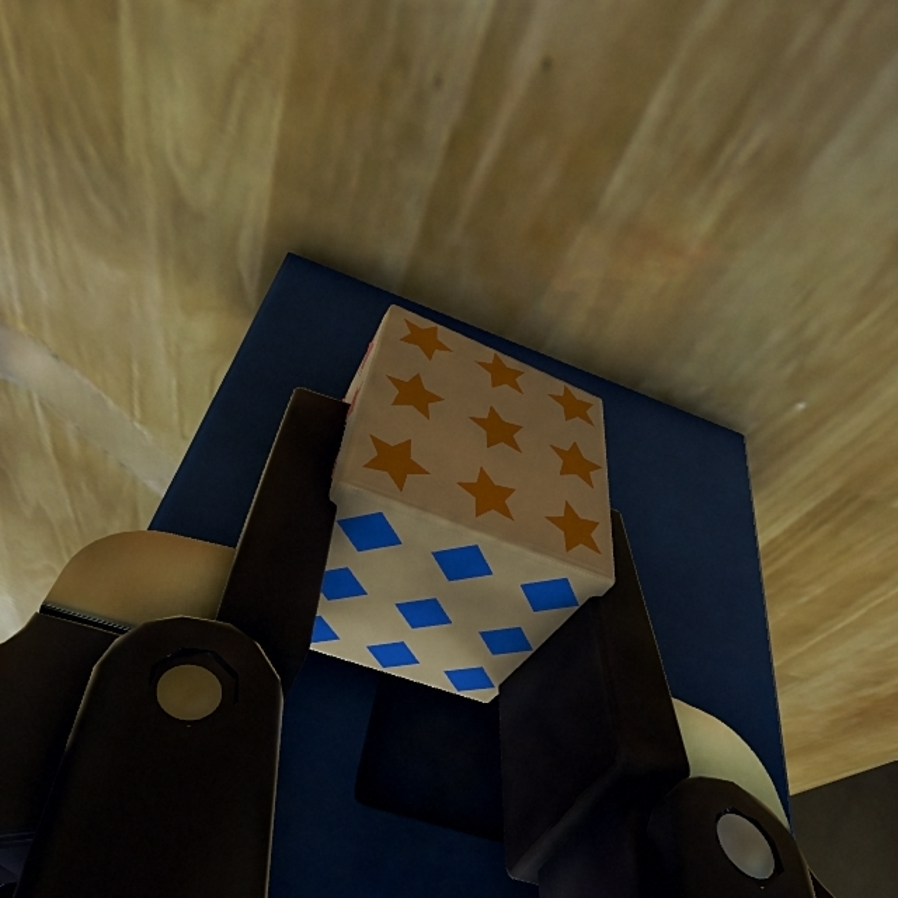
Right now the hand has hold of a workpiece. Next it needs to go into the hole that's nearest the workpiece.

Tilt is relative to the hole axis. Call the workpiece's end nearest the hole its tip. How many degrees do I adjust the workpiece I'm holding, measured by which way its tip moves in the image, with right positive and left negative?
5°
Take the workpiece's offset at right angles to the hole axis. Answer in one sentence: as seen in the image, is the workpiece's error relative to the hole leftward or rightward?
Its error is leftward.
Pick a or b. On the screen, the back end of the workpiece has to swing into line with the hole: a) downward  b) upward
a
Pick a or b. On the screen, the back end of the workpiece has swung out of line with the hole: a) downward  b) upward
b
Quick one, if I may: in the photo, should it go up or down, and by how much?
Down, 14 mm
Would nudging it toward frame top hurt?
Yes
